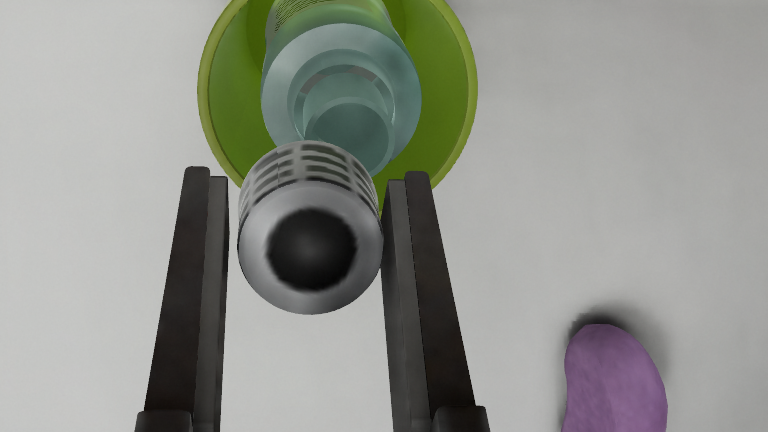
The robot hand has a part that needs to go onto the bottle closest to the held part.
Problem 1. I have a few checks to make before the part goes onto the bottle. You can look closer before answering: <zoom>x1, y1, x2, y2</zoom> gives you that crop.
<zoom>190, 80, 460, 350</zoom>
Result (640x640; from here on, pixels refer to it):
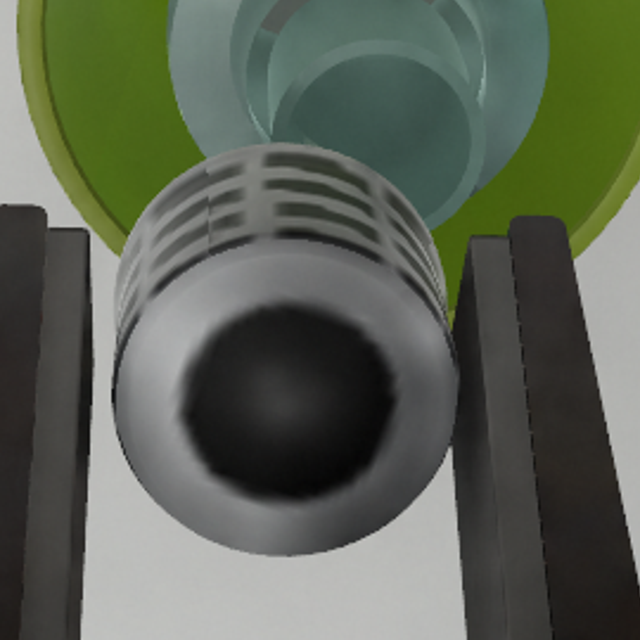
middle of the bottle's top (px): (378, 144)
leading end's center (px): (280, 303)
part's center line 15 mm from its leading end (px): (285, 365)
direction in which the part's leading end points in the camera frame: [-0.10, -0.32, 0.94]
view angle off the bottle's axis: 19°
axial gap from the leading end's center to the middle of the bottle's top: 24 mm
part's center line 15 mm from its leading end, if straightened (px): (285, 378)
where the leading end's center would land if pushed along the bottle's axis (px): (274, 206)
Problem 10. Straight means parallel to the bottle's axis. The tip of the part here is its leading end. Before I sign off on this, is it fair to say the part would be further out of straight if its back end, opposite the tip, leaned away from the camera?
No
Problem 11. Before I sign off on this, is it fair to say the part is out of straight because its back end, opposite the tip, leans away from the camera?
No
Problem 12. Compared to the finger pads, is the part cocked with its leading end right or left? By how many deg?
1° right
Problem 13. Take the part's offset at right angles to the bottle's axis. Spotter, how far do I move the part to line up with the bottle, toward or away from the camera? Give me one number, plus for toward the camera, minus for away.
+5 mm
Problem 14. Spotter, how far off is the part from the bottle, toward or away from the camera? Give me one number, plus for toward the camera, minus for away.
-5 mm
